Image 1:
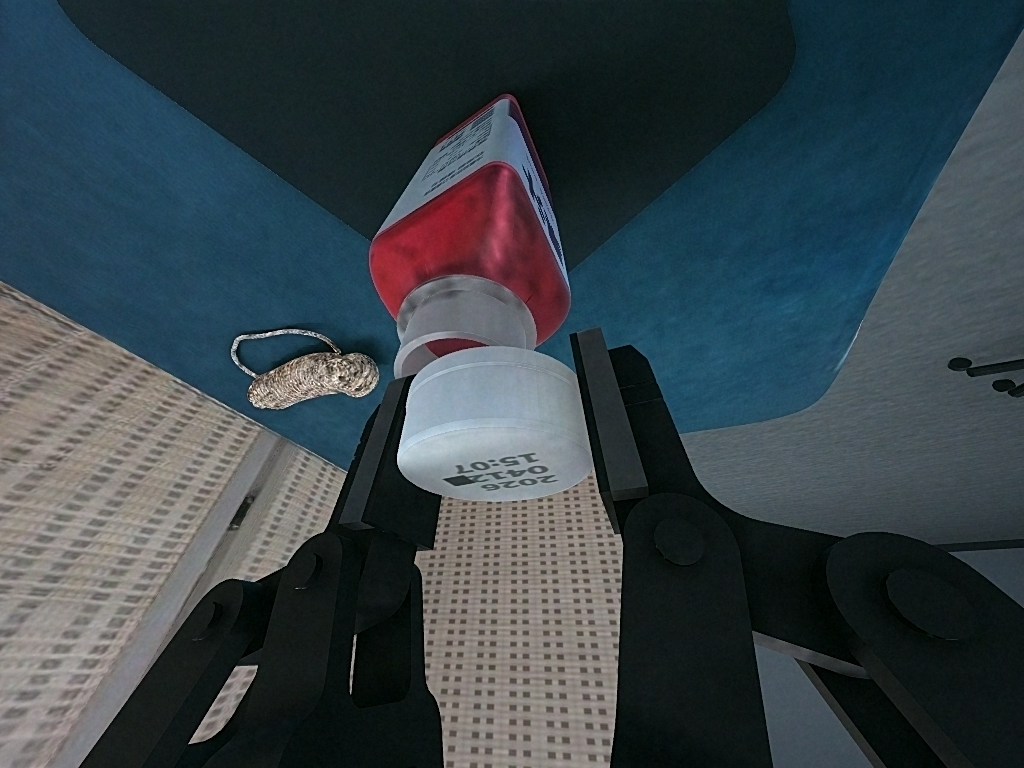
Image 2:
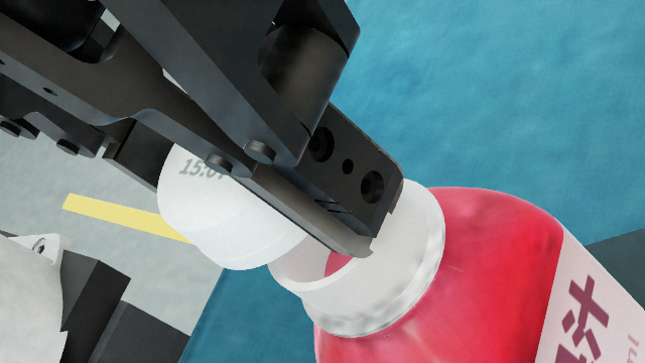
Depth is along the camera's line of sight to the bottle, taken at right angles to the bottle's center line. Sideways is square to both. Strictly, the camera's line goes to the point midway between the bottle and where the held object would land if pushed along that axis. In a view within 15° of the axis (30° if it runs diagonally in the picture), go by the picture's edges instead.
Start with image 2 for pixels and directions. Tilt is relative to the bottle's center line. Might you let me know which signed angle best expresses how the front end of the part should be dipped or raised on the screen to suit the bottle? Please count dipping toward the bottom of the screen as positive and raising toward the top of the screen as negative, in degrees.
-4°
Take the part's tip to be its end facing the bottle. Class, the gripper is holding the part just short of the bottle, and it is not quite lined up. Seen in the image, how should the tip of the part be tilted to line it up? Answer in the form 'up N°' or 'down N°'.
up 4°
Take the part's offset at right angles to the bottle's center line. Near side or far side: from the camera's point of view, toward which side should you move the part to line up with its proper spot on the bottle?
Near side
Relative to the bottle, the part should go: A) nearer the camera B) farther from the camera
A
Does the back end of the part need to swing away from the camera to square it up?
No
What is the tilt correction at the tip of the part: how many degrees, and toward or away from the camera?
2° away from the camera
